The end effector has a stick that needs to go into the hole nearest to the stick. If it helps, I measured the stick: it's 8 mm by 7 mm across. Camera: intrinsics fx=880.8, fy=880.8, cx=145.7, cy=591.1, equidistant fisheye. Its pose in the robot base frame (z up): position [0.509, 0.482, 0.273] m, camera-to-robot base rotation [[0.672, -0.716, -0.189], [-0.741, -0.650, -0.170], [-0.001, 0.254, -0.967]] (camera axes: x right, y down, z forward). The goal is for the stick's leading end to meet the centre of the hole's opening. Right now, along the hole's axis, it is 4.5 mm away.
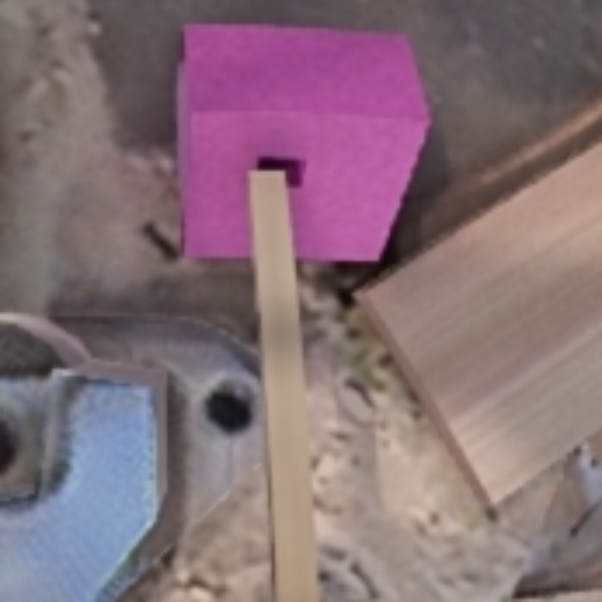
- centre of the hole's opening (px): [280, 172]
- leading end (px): [265, 179]
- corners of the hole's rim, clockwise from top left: [258, 157], [307, 159], [301, 187], [254, 185]
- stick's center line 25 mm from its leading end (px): [274, 273]
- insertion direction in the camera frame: [-0.01, -0.97, 0.24]
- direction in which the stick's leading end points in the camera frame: [-0.02, -0.99, 0.14]
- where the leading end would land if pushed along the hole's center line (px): [263, 164]
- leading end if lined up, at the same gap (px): [282, 187]
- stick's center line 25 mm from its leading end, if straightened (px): [274, 267]
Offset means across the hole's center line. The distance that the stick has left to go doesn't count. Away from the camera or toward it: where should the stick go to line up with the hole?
Away from it
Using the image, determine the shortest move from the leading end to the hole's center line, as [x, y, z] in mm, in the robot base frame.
[2.0, -4.0, -2.3]
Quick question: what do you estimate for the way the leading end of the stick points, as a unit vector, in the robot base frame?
[0.67, 0.63, -0.39]
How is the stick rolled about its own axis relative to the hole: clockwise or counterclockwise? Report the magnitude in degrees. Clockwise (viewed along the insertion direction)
Hard to tell from this view: probably between 21.0 degrees clockwise and 16.0 degrees counterclockwise. I'd look again from closer, or from another side.
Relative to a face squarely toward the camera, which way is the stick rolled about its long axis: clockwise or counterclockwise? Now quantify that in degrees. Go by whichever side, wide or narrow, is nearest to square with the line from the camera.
Unclear from this view: somewhere between 32.0 degrees clockwise and 5.0 degrees counterclockwise. A closer look or another angle would help.
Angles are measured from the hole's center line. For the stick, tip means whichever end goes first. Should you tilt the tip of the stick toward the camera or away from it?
away
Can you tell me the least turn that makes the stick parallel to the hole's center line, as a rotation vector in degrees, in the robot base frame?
[-4, 4, 0]
